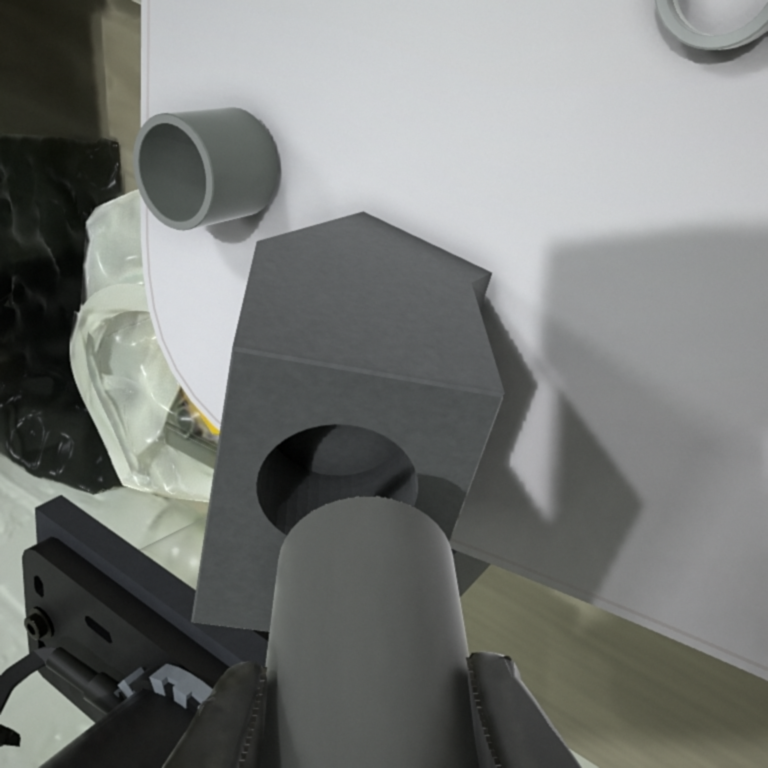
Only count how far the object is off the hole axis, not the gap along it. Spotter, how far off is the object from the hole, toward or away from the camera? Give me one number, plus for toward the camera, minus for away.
+2.6 mm

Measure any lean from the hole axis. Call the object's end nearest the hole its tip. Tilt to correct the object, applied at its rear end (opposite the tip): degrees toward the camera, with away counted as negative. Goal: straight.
-4°

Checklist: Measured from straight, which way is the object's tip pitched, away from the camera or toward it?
The tip is pitched 4° away from the camera.

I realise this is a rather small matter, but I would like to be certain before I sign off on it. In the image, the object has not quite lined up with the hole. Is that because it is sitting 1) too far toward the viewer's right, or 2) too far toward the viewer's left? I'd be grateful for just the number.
1

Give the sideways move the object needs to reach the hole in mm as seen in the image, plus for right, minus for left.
-4.4 mm

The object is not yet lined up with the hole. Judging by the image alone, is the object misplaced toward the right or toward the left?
Toward the right
